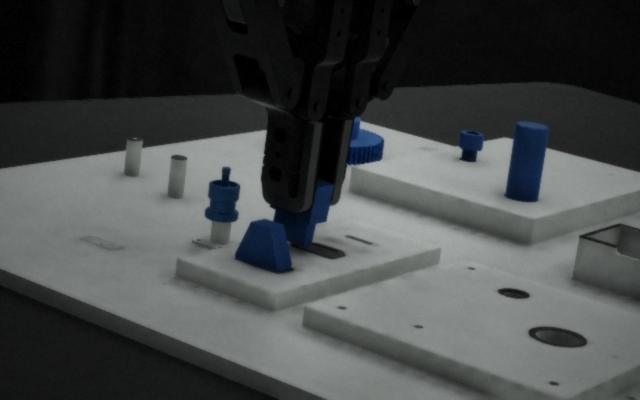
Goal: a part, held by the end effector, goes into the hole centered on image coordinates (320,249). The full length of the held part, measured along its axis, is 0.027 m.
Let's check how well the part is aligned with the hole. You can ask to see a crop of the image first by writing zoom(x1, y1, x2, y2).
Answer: zoom(230, 170, 380, 320)
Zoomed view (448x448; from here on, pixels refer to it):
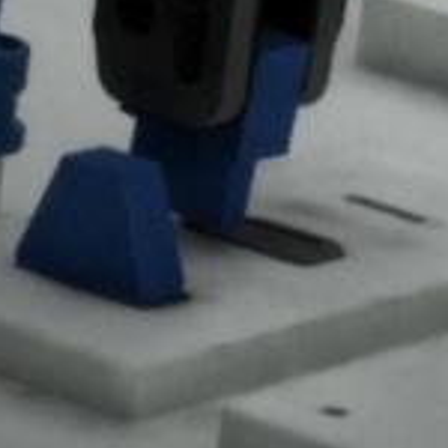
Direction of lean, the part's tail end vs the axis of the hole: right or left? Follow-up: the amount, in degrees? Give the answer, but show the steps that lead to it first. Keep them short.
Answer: Bottom at (187, 207)
10 mm back along its center line: (201, 140)
If it were straight, that would be at (195, 138)
The difference has a component of 6.5 px right
At about 7.24 px/mm, that's 6.5 / 7.24 = 0.9 mm
Its tail end leans asin(0.9 / 10) = 5° that way, so its bottom points left
Final answer: right, 5 degrees
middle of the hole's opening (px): (269, 238)
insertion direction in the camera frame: [-0.12, 0.96, 0.25]
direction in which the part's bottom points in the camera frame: [-0.21, 0.93, 0.29]
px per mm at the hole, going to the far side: 2.0
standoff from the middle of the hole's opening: 3.1 mm
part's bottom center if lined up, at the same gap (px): (272, 216)
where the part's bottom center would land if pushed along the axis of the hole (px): (184, 228)
